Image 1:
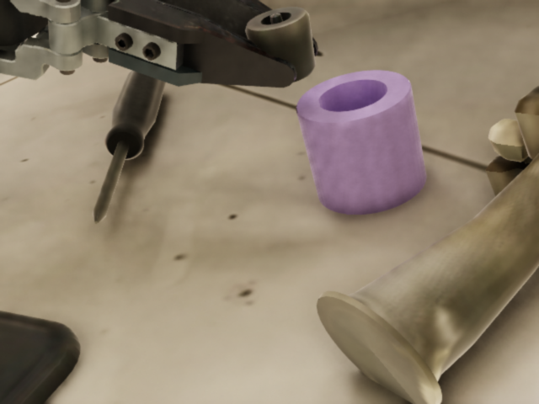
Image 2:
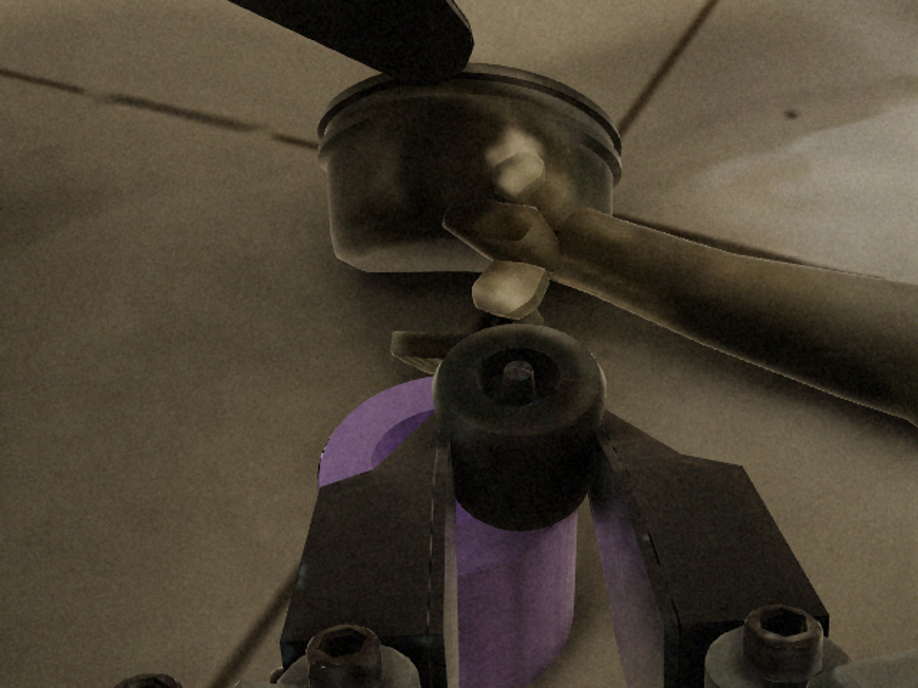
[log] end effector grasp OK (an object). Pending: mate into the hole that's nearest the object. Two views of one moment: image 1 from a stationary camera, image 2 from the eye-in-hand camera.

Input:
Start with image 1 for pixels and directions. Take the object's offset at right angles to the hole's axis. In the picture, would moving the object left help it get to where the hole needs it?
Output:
No
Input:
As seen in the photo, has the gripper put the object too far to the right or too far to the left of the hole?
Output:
It has put it too far to the left.
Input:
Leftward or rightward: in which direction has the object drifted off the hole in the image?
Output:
Leftward
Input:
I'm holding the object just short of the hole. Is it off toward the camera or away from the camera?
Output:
It's off toward the camera.
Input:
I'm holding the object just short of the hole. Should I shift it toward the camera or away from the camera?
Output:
I should shift it away from the camera.
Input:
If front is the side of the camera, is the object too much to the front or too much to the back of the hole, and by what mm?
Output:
Too much to the front, 1.8 mm.
